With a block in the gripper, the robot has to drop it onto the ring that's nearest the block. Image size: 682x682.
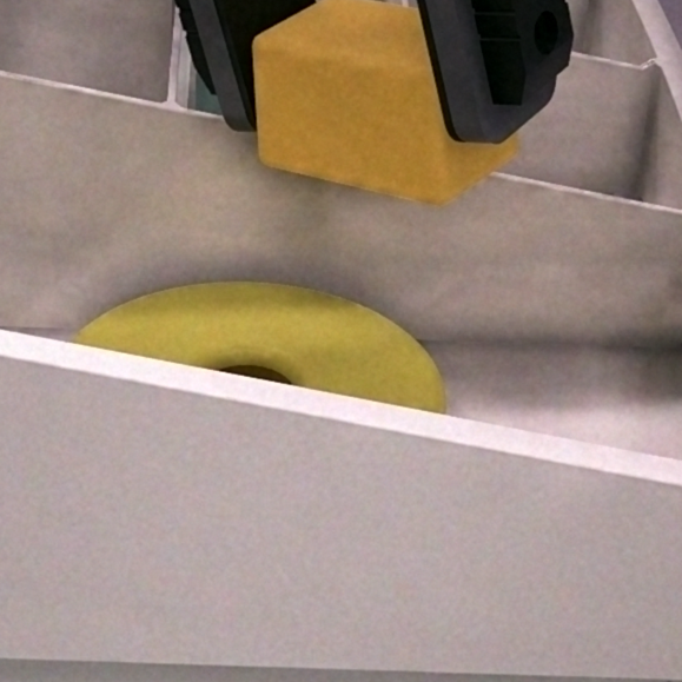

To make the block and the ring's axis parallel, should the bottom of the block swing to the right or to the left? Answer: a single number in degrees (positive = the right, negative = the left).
-5
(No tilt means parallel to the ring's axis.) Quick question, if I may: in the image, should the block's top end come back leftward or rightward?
It should come back 5° rightward.
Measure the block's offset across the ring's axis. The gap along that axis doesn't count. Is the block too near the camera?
No
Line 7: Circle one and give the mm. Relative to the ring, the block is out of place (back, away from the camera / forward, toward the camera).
Back, away from the camera, 15.4 mm
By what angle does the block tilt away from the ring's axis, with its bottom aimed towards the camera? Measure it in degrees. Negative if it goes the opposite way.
4
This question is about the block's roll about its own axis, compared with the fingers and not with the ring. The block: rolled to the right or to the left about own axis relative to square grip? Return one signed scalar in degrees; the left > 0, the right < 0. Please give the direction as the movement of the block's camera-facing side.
-2
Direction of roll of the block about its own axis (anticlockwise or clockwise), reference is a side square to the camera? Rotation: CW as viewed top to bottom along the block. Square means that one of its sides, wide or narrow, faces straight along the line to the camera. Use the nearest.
clockwise
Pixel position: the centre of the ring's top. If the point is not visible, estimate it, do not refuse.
(248, 377)
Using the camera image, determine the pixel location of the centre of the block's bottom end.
(388, 162)
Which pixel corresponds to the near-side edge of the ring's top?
(237, 492)
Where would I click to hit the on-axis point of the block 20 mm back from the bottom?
(384, 44)
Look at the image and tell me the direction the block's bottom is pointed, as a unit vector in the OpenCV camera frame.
[0.06, 0.86, 0.51]
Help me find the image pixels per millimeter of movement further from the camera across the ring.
3.3
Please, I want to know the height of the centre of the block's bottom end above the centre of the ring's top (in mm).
32.9 mm
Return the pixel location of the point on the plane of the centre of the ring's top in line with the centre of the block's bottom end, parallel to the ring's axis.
(375, 334)
